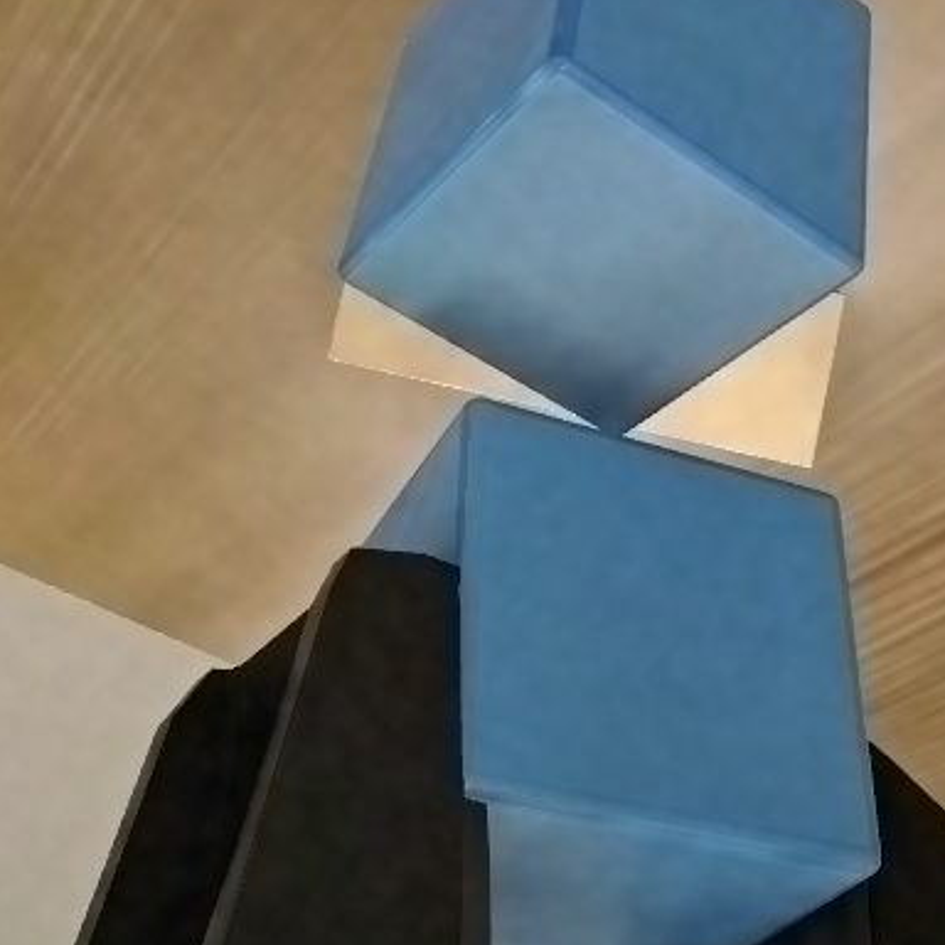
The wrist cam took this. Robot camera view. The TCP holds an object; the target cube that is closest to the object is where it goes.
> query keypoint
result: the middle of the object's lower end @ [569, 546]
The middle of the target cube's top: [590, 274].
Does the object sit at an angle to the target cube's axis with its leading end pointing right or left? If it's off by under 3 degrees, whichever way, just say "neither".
left
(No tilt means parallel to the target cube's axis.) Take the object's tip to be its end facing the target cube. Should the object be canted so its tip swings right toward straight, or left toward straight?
Right
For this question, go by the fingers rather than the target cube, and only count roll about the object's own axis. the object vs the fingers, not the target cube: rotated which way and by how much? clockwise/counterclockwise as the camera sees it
counterclockwise, 11°
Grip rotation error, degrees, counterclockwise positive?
+11°
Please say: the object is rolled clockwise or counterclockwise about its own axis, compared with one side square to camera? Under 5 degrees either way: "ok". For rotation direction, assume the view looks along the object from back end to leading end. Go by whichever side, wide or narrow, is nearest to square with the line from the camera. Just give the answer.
clockwise
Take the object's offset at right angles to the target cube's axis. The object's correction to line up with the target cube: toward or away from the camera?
Toward
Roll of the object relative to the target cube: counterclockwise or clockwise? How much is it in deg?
counterclockwise, 12 degrees
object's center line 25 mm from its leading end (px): [571, 862]
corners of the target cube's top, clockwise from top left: [324, 278], [555, 55], [877, 271], [617, 445]
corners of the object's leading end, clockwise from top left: [465, 385], [847, 491], [650, 672], [318, 596]
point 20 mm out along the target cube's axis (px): [554, 499]
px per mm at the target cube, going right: 13.8
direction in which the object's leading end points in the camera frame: [0.02, -0.81, 0.59]
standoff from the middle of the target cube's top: 12 mm
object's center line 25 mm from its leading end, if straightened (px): [523, 855]
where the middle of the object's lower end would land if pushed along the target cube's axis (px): [588, 419]
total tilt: 8 degrees
